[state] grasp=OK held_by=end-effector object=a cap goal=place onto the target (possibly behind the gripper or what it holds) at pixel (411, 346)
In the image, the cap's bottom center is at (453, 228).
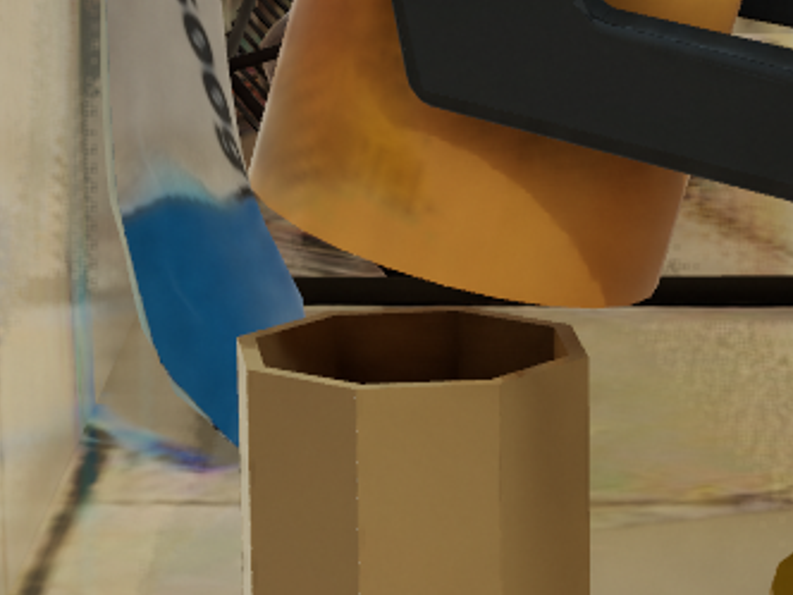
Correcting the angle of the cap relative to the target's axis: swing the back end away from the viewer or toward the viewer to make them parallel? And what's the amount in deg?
4 degrees away
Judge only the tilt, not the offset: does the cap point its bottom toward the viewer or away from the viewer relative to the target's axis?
away
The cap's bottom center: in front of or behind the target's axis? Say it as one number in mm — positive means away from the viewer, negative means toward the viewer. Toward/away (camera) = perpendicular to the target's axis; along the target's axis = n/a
8.0
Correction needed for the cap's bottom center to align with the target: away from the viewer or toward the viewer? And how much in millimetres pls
8.0 mm toward
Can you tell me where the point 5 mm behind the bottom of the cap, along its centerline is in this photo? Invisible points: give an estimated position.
(470, 169)
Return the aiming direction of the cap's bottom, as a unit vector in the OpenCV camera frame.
[-0.26, 0.90, 0.34]
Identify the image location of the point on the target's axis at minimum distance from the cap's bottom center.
(409, 250)
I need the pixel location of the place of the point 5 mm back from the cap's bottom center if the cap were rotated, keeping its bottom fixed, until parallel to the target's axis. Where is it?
(452, 166)
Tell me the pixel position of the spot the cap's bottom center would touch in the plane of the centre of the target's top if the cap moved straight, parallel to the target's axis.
(454, 322)
